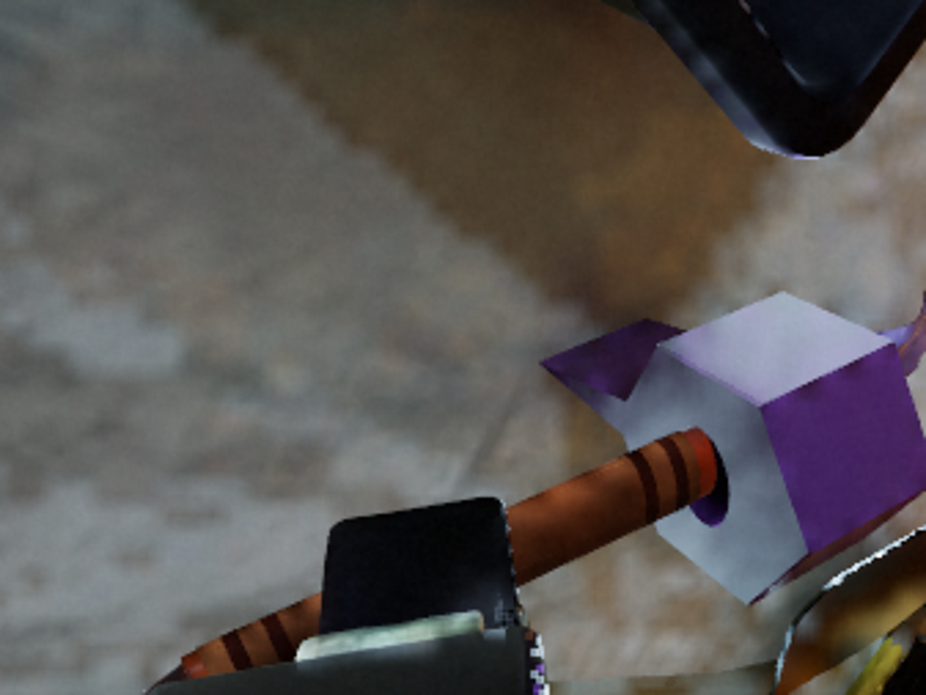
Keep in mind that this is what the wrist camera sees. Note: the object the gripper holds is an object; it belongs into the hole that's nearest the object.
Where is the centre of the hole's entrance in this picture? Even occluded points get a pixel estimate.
[702, 478]
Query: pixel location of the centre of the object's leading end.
[703, 459]
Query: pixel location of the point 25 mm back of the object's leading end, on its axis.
[550, 530]
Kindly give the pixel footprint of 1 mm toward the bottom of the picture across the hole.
6.5
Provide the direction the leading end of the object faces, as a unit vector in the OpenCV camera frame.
[0.89, -0.37, 0.28]
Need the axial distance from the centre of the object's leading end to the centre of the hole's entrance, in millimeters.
6 mm
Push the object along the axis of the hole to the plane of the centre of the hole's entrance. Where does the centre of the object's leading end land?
[734, 443]
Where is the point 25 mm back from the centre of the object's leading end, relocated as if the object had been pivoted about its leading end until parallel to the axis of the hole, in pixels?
[558, 530]
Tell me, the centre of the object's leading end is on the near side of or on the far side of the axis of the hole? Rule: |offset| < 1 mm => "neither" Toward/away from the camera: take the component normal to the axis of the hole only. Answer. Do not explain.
near side
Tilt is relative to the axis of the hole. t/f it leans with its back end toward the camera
false
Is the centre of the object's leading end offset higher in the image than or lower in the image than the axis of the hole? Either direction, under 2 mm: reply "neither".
higher
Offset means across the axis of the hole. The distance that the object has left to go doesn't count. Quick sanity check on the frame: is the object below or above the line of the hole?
Above
